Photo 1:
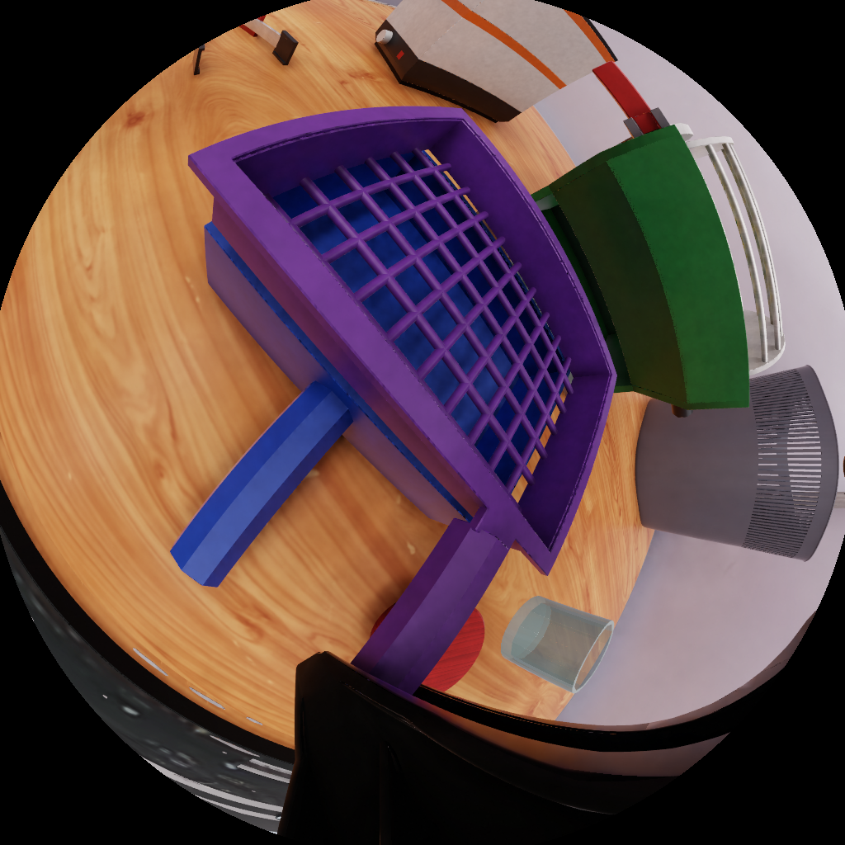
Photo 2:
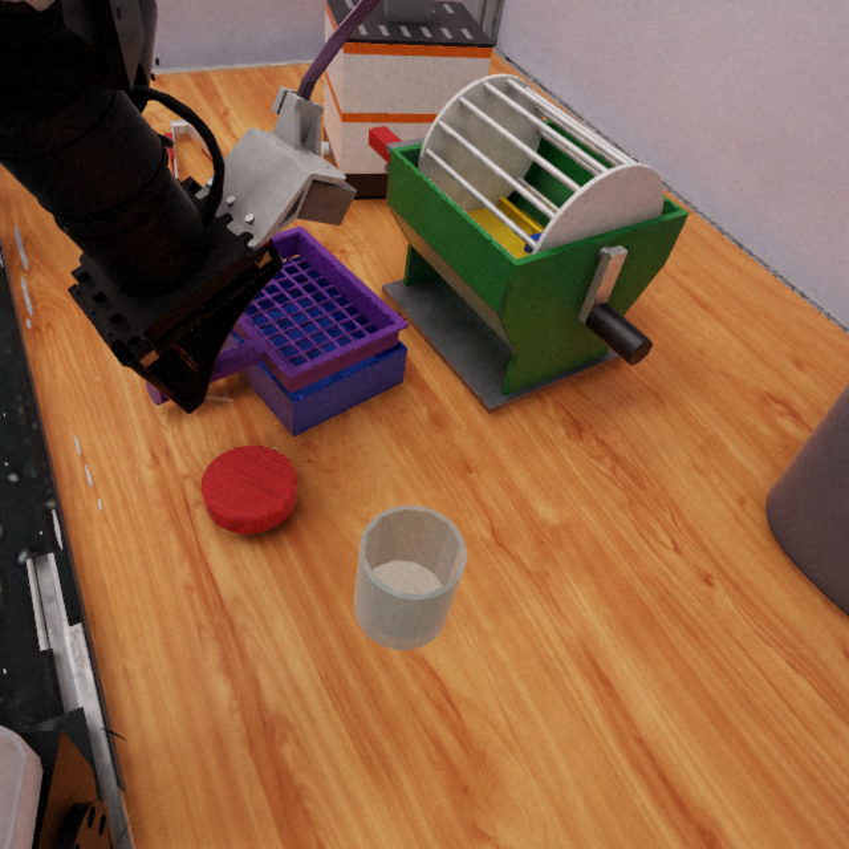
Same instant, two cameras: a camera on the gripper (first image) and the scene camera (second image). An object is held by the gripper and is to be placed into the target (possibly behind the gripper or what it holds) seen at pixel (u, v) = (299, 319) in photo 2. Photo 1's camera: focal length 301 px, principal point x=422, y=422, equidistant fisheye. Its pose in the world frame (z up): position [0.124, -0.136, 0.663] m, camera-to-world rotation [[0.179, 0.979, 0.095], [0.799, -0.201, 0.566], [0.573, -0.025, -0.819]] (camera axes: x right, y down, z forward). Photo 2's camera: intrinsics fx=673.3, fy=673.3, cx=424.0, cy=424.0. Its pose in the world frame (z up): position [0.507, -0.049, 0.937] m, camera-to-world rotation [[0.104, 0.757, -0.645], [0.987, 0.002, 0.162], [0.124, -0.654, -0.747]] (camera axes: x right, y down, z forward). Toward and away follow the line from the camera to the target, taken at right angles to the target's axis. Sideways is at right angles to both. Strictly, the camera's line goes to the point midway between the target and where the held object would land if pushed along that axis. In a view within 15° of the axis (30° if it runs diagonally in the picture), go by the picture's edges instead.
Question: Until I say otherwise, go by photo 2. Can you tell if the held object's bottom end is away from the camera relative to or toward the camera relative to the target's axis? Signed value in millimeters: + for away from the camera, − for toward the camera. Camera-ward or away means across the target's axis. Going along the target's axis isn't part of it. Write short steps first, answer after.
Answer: Photo 2: leading end at x=295, y=315, target at x=299, y=319
Photo 1: leading end at x=468, y=316, target at x=454, y=309
Let g be the gap along the axis, d the offset away from photo 2's camera, and s the offset to the right in photo 2
s ≈ -3.4 mm
In photo 2 it looks 3.1 mm out along the axis: 0.76 g + 0.65 d = 3.1
In photo 1 it looks 4.2 mm across the axis (down is positive): -0.95 d + 0.32 s = 4.2
Solving: g = 8.8 mm, d = -5.6 mm
Answer: -5.6
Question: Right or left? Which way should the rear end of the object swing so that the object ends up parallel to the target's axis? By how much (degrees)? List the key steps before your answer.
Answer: Leading end at x=295, y=315
20 mm back along its center line: x=295, y=295
If it were straight, that would be at x=294, y=294
The difference has a component of 0.7 px right
At about 1.37 px/mm, that's 0.7 / 1.37 = 0.5 mm
Its rear end leans asin(0.5 / 20) = 1° that way, so its leading end points left
Answer: Left, 1°
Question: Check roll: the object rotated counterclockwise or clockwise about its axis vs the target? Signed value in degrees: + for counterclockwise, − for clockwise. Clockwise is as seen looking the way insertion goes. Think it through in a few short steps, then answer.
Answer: Across its leading end, its midline runs from x=239, y=337 to x=345, y=296
Matched to the target, that would run from x=239, y=337 to x=345, y=296
So it's rolled about 0°
Answer: 0
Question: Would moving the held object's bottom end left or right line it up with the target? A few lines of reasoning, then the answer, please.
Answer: Leading end at x=295, y=315, target at x=299, y=319
Gap along the axis ≈ 8.9 mm
Pushed straight in, it lands at x=295, y=324
Its miss has a component of 4.5 px left
Scale that way ≈ 1.31 px/mm
Offset = 4.5 / 1.31 = 3.4 mm
Answer: Right
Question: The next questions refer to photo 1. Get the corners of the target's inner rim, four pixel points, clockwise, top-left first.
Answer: x=215, y=226, x=420, y=149, x=567, y=370, x=485, y=530
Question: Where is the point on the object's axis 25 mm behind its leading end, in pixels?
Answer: x=530, y=294
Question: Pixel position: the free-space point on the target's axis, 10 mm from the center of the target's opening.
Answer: x=474, y=300
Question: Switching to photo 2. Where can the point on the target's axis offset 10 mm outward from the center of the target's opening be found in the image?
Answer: x=299, y=309
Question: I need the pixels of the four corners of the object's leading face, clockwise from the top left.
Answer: x=194, y=287, x=299, y=252, x=397, y=344, x=290, y=393
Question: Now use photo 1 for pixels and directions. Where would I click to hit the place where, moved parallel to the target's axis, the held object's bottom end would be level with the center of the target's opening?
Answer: x=451, y=323
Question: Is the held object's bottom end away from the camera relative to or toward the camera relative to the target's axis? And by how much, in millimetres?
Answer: Toward, 4.9 mm
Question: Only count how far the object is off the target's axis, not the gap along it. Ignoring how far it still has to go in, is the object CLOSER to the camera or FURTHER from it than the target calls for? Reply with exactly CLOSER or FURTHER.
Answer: CLOSER
